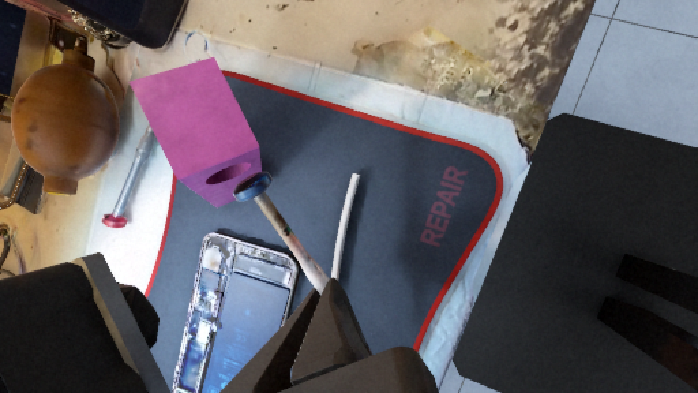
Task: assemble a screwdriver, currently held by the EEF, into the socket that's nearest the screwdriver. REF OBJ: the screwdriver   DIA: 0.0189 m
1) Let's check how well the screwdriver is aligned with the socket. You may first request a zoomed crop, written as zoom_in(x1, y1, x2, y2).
zoom_in(100, 110, 340, 350)
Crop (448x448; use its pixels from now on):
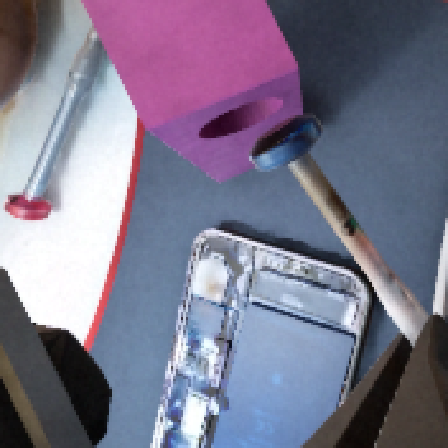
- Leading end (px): (276, 127)
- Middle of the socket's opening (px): (241, 118)
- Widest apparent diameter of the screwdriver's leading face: 70 px
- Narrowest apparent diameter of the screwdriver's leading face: 8 px
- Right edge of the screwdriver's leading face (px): (306, 109)
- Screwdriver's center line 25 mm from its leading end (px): (331, 207)
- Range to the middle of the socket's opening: 15.5 cm
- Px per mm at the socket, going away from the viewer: 1.0
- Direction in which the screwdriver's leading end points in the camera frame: [-0.47, -0.82, -0.33]
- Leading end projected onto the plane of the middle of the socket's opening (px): (263, 101)
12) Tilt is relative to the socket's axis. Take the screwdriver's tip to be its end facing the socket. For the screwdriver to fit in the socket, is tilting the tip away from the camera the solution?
Yes
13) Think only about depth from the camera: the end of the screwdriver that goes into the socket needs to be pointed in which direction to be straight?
Away from the camera
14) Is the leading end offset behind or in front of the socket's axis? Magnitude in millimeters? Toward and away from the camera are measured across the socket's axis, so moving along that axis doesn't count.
Can't tell exactly from this view: somewhere between 10.0 mm in front and 1.0 mm behind. I'd look again from closer, or from another side.
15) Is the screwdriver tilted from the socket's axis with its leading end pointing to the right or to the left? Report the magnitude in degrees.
9 deg left
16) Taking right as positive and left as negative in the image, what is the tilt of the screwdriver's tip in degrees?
-9°
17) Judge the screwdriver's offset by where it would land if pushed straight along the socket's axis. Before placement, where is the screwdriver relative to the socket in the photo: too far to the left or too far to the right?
It's too far to the right.
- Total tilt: 21 deg
